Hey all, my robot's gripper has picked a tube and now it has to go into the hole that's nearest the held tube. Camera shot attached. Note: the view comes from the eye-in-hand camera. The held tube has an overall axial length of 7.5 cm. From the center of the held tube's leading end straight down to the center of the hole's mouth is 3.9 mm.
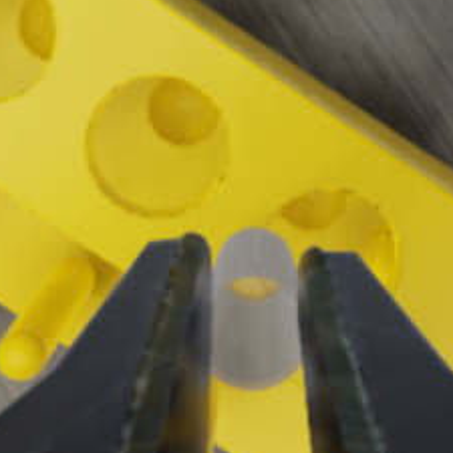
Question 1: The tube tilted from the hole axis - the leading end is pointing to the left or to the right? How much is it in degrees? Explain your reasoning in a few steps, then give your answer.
Leading end at (255, 263)
50 mm back along its center line: (253, 301)
If it were straight, that would be at (254, 339)
The difference has a component of 0.4 px to the left
At about 8.54 px/mm, that's 0.4 / 8.54 = 0.0 mm
Its tail end leans asin(0.0 / 50) = 0° that way
So: 0°

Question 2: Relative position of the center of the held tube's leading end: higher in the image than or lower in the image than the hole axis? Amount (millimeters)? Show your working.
Leading end at (255, 263), hole at (330, 260)
Gap along the axis ≈ 3.9 mm
Pushed straight in, it lands at (255, 258)
Its miss has a component of 1.9 px toward the top of the picture
Scale that way ≈ 6.44 px/mm
Offset = 1.9 / 6.44 = 0.3 mm
So: Higher, 0.3 mm

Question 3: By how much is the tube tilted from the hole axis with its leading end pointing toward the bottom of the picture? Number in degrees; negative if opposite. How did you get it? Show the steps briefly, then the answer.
Leading end at (255, 263)
50 mm back along its center line: (253, 301)
If it were straight, that would be at (254, 339)
The difference has a component of 38.2 px toward the top of the picture
At about 8.49 px/mm, that's 38.2 / 8.49 = 4.5 mm
Its tail end leans asin(4.5 / 50) = 5° that way, so its leading end points toward the bottom of the picture
So: +5

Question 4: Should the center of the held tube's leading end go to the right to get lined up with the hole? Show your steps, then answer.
Leading end at (255, 263), hole at (330, 260)
Gap along the axis ≈ 3.9 mm
Pushed straight in, it lands at (255, 258)
Its miss has a component of 74.8 px to the left
Scale that way ≈ 6.47 px/mm
Offset = 74.8 / 6.47 = 11.6 mm
So: Yes
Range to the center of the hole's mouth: 22.5 cm
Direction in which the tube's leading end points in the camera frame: [-0.03, 0.06, 1.00]
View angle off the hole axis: 10°
